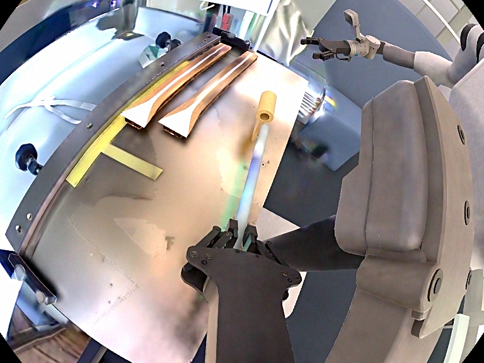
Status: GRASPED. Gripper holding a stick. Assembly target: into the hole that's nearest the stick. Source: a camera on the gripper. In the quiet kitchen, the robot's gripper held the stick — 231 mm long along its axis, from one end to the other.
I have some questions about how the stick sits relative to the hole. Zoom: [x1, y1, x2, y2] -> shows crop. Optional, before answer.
[220, 80, 320, 180]
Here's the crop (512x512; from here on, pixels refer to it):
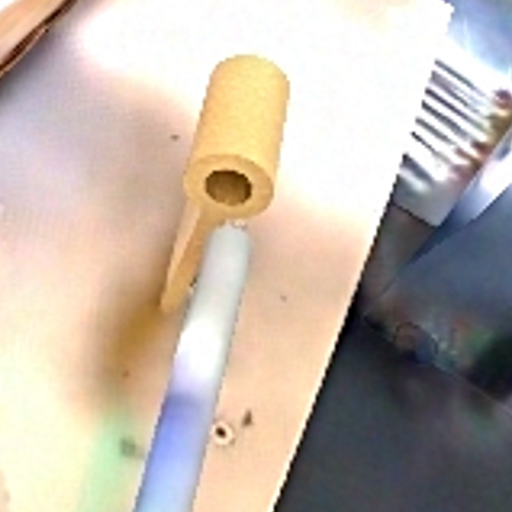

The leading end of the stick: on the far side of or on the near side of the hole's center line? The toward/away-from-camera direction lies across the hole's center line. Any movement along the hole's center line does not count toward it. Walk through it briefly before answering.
Leading end at (230, 243), hole at (228, 187)
Gap along the axis ≈ 11.9 mm
Pushed straight in, it lands at (236, 213)
Its miss has a component of 23.8 px to the far side
Scale that way ≈ 2.61 px/mm
Offset = 23.8 / 2.61 = 9.1 mm
=> Far side

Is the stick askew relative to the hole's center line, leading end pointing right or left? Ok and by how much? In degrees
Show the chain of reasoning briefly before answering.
Leading end at (230, 243)
50 mm back along its center line: (193, 388)
If it were straight, that would be at (200, 388)
The difference has a component of 6.5 px left
At about 4.14 px/mm, that's 6.5 / 4.14 = 1.6 mm
Its tail end leans asin(1.6 / 50) = 2° that way, so its leading end points right
=> Right, 2°

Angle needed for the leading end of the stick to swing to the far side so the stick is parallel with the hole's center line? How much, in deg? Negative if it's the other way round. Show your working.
If it were straight, the stick would be seen about 46° from end-on
It's seen about 46° from end-on
Its tail end leans 46 - 46 = 0°
=> 0
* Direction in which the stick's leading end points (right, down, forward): [0.24, -0.86, 0.45]
